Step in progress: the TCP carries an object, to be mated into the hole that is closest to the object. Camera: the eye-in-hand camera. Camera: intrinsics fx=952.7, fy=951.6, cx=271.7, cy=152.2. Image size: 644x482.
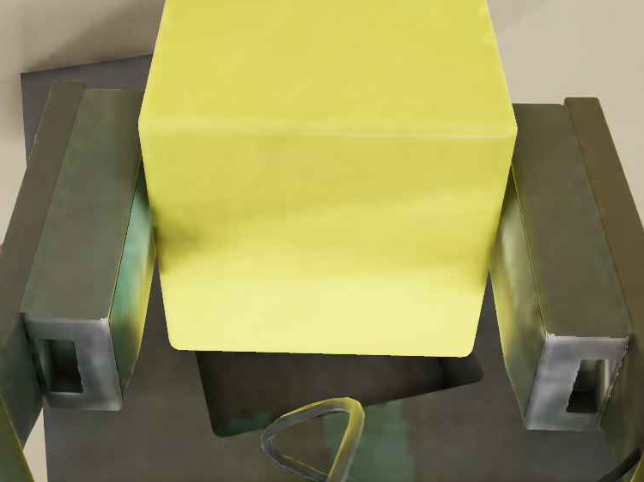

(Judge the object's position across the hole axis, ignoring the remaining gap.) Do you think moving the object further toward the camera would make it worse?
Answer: Yes
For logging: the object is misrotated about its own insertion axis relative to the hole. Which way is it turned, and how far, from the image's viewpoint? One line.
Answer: clockwise 16 degrees
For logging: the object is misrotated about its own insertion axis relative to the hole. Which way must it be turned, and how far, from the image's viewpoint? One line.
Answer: counterclockwise 16 degrees
